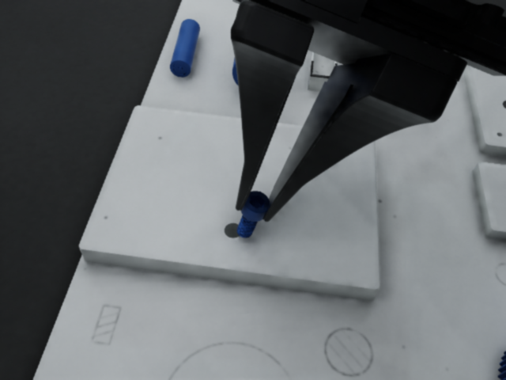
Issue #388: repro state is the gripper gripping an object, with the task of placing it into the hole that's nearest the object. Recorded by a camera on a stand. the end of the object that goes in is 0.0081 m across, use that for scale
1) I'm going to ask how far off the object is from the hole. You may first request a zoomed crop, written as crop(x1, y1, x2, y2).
crop(200, 180, 300, 280)
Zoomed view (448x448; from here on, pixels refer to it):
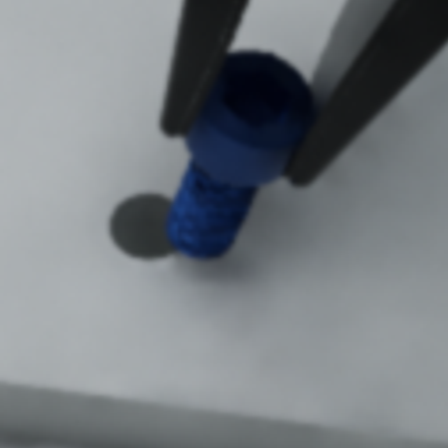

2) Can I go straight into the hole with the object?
Not yet. Tilt the object's upper end 10° left, pivoting on its lower end. Move the object 5.8 mm left and 2.2 mm away from the camera. Then guide it straight in.

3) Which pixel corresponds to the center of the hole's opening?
[149, 225]

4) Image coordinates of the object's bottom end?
[199, 231]

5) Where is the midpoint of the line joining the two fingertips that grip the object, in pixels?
[238, 151]

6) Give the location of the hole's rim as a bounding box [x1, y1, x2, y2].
[110, 193, 188, 259]

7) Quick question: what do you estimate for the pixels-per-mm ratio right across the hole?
8.7

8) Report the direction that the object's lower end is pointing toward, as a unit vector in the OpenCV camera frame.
[-0.23, 0.56, 0.79]

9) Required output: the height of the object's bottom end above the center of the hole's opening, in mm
2.6 mm

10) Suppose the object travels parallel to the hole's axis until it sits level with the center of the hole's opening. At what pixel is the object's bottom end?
[199, 243]
